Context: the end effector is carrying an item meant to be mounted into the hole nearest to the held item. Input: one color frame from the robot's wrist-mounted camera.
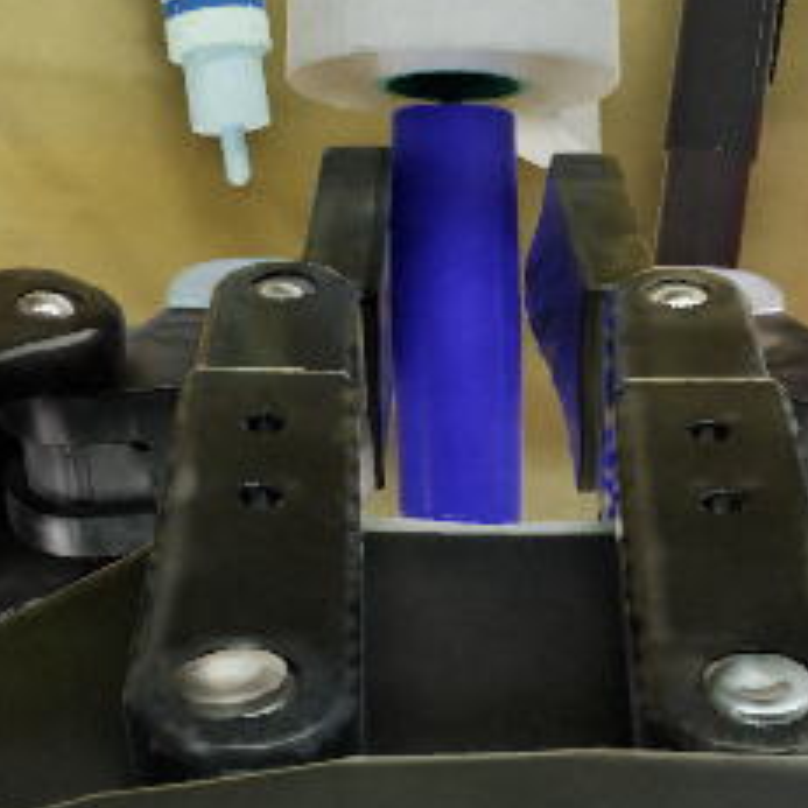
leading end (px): (452, 114)
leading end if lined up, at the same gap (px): (452, 108)
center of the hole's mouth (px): (452, 86)
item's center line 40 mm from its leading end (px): (459, 473)
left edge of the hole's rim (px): (384, 85)
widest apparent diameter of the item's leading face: 125 px
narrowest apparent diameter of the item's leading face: 25 px
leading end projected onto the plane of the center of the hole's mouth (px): (452, 93)
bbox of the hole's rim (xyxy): [384, 71, 520, 100]
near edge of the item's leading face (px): (452, 101)
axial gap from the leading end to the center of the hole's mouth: 2 mm
